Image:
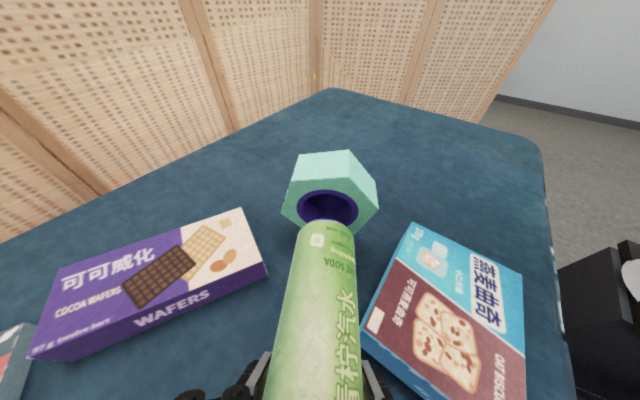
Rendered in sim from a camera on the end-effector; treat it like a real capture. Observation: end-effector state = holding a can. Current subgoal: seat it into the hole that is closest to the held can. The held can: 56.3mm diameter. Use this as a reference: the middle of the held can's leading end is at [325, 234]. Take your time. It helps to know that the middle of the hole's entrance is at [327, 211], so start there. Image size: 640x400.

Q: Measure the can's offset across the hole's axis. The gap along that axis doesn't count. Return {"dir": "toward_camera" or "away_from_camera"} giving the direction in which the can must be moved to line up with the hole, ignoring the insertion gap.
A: {"dir": "away_from_camera"}
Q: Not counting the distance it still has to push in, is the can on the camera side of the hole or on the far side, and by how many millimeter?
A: On the camera side, 6.7 mm.
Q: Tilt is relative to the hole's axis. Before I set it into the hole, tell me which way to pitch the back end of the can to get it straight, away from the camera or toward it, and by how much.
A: Away from the camera by 6°
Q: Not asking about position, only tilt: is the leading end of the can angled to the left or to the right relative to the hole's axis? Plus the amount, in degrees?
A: 1° left
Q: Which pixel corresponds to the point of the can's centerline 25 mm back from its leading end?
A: [324, 256]
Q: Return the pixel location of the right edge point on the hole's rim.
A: [352, 214]
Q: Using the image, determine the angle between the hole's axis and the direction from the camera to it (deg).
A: 51
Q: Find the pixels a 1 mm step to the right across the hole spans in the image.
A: 0.8
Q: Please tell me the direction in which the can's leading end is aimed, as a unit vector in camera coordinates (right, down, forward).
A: [0.08, -0.65, 0.75]
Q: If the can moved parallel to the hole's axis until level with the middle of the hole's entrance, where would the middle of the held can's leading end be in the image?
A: [328, 208]
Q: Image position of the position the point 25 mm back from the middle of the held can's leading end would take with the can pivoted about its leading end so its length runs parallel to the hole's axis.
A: [323, 257]
